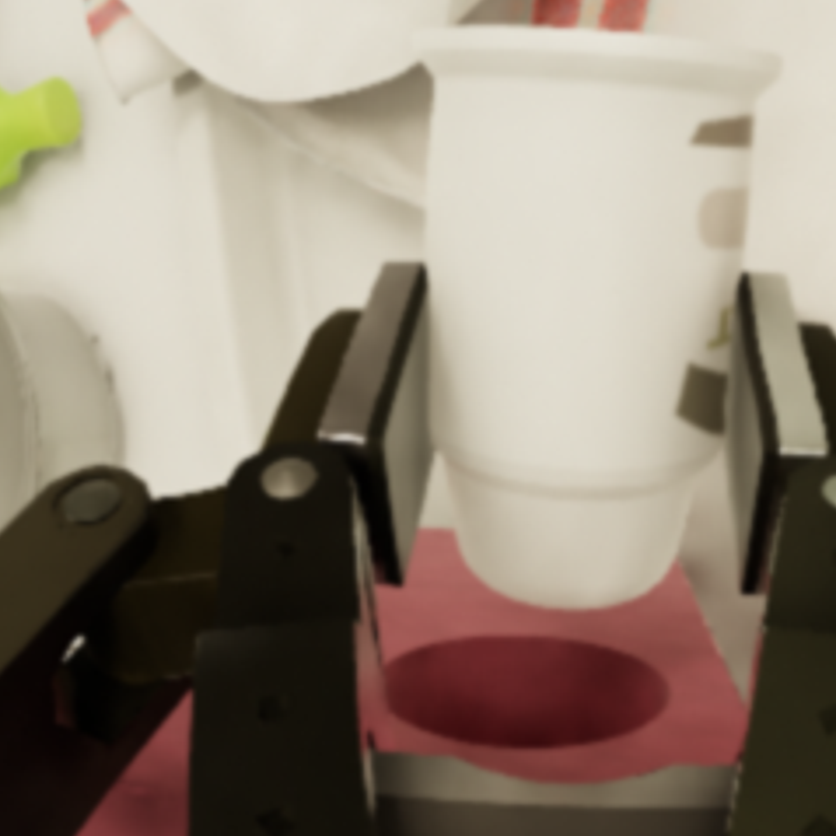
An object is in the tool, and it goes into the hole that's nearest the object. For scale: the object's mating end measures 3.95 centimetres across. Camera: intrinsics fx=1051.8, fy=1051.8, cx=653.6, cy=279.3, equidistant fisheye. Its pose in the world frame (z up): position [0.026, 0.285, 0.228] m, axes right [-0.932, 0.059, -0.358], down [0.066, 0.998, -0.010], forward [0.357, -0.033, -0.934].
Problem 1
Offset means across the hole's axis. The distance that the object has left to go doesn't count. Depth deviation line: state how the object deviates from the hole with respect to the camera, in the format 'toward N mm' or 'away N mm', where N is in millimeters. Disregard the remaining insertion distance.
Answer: toward 3.9 mm
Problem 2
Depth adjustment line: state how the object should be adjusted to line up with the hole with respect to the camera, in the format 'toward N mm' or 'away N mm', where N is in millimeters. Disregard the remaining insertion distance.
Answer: away 3.9 mm
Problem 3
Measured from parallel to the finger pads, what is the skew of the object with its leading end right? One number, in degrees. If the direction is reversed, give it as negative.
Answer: -2
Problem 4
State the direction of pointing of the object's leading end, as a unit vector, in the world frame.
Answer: [0.19, 0.98, -0.12]
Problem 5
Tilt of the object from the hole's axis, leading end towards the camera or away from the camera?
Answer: Away
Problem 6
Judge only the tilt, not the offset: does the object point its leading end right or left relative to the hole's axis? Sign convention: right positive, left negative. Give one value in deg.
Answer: -1
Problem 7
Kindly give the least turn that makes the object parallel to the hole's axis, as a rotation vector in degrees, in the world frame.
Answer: [7, -1, 4]
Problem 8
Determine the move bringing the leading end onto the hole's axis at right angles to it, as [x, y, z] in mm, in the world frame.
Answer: [6.8, -0.8, -1.0]
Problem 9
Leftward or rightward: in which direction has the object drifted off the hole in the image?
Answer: Rightward
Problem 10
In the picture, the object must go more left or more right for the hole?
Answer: More left
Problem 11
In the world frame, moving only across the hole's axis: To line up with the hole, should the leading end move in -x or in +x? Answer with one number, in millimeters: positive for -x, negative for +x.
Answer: -6.8
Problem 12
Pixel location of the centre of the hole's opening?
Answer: [522, 684]
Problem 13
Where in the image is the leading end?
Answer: [565, 578]
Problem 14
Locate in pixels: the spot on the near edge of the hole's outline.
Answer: [518, 748]
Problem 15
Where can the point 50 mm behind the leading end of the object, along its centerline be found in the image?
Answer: [586, 210]
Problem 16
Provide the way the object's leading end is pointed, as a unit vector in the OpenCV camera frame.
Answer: [-0.07, 0.99, 0.15]
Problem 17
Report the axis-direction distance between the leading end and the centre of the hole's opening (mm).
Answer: 17.7 mm
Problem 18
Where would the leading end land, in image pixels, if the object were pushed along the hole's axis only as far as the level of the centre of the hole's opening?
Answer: [562, 696]
